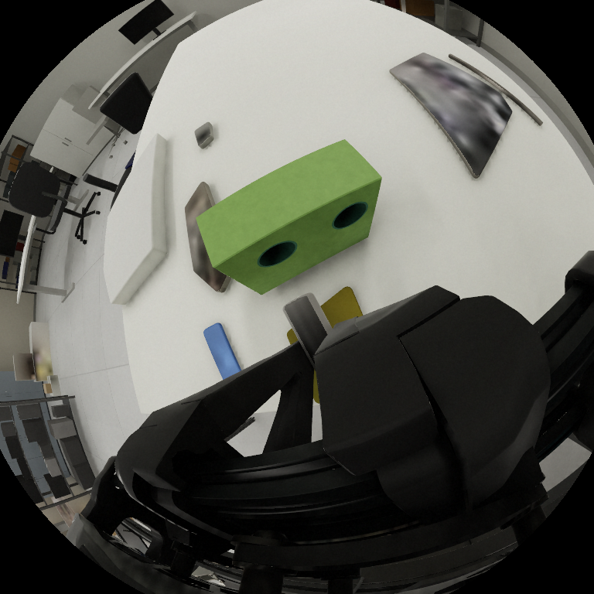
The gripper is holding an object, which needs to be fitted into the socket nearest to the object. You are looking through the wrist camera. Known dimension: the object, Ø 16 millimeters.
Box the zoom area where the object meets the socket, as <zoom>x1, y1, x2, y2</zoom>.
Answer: <zoom>150, 170, 340, 360</zoom>
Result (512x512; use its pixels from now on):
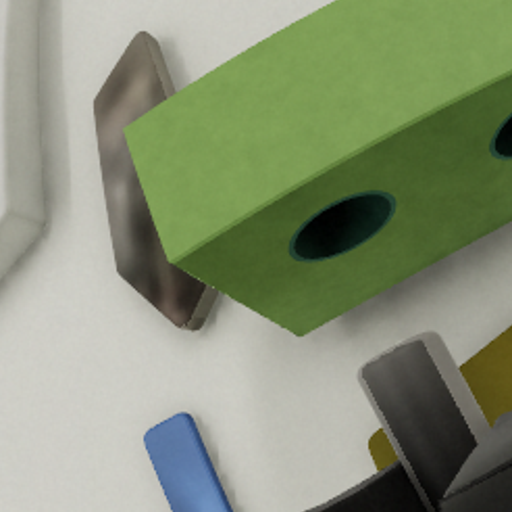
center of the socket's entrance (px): (343, 228)
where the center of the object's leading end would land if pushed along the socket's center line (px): (322, 211)
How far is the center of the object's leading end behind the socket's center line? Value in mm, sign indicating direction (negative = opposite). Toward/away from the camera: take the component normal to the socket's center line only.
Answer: -10.6
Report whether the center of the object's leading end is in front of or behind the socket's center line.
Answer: in front
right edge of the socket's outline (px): (390, 203)
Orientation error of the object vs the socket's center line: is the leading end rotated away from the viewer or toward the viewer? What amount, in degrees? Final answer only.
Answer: toward, 8.7 degrees
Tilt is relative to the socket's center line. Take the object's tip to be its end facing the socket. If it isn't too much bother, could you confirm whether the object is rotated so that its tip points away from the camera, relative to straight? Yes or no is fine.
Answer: No
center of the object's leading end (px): (394, 348)
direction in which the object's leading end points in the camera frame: [-0.47, -0.88, 0.09]
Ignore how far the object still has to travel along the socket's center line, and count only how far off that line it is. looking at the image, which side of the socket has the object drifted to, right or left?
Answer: left
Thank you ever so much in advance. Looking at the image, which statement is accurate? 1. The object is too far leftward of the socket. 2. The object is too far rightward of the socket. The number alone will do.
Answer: 1
